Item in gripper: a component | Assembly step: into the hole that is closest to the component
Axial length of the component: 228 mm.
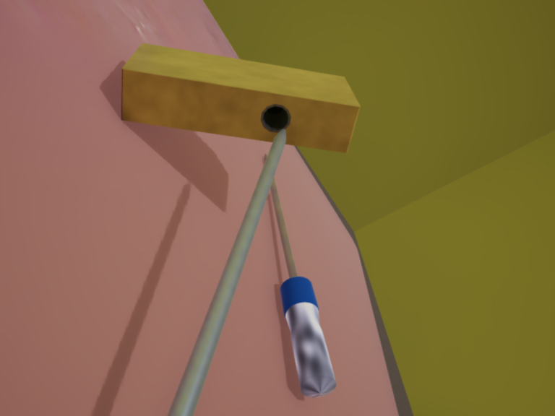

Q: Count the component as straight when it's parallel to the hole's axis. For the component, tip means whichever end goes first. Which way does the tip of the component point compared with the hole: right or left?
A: Right
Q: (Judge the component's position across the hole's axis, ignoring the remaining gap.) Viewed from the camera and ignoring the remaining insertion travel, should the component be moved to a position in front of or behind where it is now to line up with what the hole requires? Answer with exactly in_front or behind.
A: in_front
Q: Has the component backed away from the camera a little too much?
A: Yes
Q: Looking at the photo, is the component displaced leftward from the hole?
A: No
